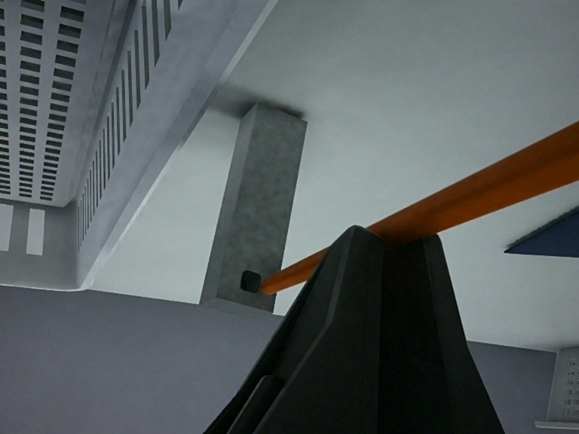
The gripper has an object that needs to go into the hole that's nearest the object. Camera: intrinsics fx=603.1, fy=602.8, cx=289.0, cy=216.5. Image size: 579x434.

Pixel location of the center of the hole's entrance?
(250, 281)
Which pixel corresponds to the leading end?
(266, 286)
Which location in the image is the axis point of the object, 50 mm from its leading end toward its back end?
(362, 245)
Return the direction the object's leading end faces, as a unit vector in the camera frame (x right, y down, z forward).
[-0.44, 0.28, 0.85]
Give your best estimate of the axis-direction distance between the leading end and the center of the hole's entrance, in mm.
4 mm
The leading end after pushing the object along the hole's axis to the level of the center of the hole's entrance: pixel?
(260, 289)
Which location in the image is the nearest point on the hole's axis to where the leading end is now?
(256, 279)
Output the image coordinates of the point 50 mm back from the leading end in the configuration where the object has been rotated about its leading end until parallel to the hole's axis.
(360, 249)
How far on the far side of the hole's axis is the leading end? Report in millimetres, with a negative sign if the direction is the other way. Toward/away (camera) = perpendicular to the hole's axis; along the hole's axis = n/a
2
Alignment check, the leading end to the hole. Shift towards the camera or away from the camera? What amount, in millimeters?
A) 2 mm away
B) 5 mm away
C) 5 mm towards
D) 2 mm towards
D
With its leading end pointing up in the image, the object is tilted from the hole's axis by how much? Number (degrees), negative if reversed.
-1
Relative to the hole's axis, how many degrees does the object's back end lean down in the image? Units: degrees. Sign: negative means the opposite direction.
-1
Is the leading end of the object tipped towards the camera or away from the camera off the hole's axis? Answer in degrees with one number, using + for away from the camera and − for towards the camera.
-1
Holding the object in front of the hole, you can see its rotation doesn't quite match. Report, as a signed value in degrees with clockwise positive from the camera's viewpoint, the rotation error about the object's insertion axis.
+14 degrees
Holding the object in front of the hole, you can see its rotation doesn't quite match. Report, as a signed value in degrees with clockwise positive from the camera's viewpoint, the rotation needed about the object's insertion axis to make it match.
-14 degrees
